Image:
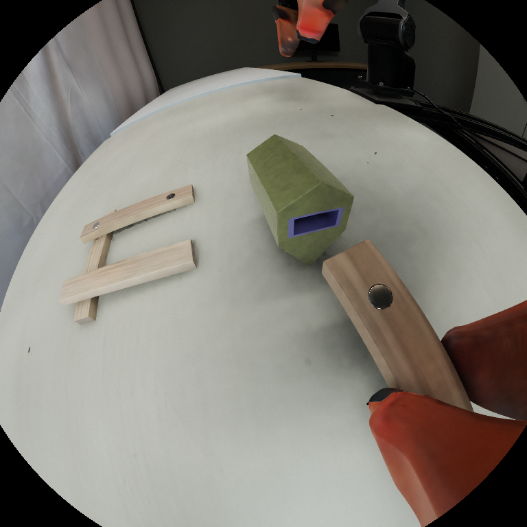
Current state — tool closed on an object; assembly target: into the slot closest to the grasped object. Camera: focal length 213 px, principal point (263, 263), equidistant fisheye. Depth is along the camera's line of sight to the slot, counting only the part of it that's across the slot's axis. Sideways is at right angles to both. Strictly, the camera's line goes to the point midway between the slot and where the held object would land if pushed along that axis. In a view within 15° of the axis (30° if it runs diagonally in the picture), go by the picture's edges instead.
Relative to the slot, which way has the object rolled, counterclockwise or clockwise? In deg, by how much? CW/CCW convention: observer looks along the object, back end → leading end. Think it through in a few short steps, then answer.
Across its leading end, its midline runs from (321, 266) to (365, 244)
Matched to the slot, that would run from (322, 265) to (365, 246)
So it's rolled about 6° counterclockwise
Answer: 6 degrees counterclockwise
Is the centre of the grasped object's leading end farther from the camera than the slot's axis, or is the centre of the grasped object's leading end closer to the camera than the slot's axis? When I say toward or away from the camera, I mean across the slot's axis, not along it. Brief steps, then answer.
Leading end at (345, 255), slot at (316, 222)
Gap along the axis ≈ 20.4 mm
Pushed straight in, it lands at (318, 213)
Its miss has a component of 6.0 px closer to the camera
Scale that way ≈ 1.7 px/mm
Offset = 6.0 / 1.7 = 3.5 mm
Answer: Closer
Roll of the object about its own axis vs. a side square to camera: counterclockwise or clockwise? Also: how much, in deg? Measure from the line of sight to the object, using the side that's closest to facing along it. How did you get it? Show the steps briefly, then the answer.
Across its leading end, its midline runs from (321, 266) to (365, 244)
Square to the camera, that would run from (323, 271) to (366, 238)
So it's rolled about 27° clockwise
Answer: 27 degrees clockwise
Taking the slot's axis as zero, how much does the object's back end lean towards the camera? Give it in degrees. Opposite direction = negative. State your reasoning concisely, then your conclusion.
If it were straight, the object would be seen about 62° from end-on
It's seen about 68° from end-on
Its back end leans 68 - 62 = 6° farther from the camera, so its leading end points closer to the camera
Answer: -6
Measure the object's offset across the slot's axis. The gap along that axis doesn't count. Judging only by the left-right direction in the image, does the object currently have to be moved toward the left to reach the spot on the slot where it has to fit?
Yes
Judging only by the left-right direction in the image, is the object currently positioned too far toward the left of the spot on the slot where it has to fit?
No
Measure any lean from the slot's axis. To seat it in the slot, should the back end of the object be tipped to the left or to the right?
left
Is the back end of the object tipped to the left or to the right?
right
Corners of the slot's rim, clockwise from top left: (294, 219), (339, 209), (335, 225), (293, 235)
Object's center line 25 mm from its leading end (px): (390, 321)
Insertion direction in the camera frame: [-0.27, -0.77, 0.58]
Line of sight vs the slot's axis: 51 degrees
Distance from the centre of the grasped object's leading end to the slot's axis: 4.3 mm
